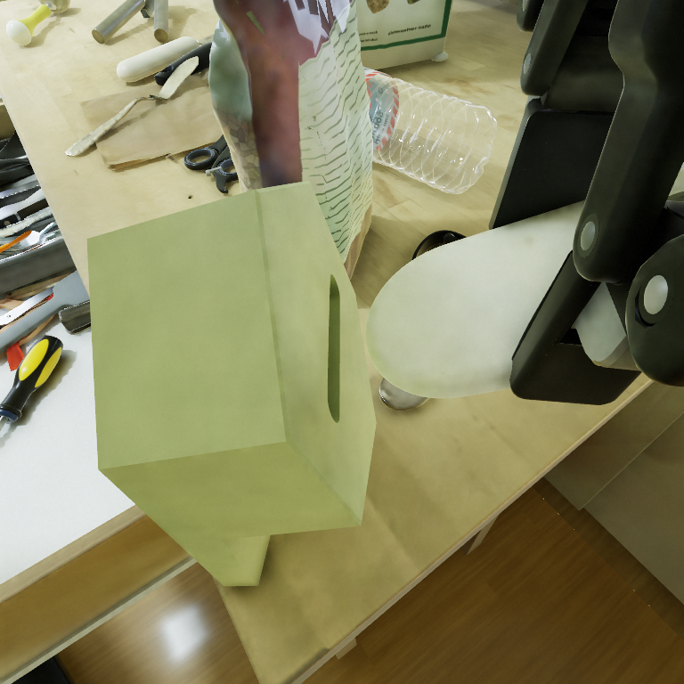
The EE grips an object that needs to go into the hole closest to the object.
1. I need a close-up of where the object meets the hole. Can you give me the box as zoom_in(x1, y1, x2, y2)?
zoom_in(260, 190, 630, 560)
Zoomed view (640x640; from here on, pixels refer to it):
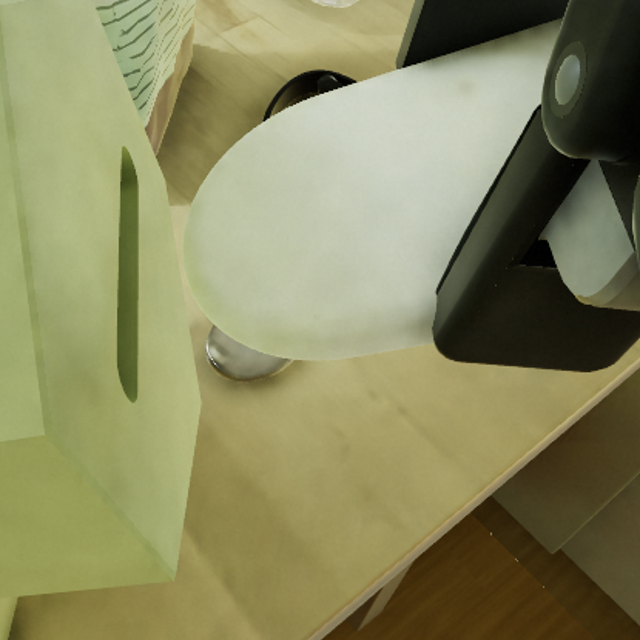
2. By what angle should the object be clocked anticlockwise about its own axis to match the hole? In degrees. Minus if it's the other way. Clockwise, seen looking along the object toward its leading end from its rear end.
1
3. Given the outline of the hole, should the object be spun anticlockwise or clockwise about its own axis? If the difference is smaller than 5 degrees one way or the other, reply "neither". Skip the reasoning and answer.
neither
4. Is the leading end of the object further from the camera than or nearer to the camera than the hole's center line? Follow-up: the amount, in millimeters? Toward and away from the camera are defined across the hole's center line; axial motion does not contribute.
further, 1 mm
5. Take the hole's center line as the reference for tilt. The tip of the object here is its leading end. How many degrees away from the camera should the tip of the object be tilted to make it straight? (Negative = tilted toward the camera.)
-13°
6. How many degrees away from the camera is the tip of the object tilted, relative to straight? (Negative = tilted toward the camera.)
13°
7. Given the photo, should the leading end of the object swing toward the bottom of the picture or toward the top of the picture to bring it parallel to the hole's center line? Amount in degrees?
up, 3 degrees
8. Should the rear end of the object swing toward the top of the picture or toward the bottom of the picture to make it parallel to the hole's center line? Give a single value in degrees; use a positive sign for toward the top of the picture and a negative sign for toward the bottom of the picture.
-3
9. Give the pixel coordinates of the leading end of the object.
x=185, y=249
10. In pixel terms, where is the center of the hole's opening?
x=128, y=260
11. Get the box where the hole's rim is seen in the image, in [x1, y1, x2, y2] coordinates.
[116, 145, 138, 400]
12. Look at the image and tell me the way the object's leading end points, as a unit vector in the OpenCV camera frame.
[-0.87, 0.23, 0.44]
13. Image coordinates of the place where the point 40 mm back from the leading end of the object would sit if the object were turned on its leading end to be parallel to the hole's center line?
x=437, y=199
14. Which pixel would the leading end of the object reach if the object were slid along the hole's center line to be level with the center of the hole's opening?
x=129, y=260
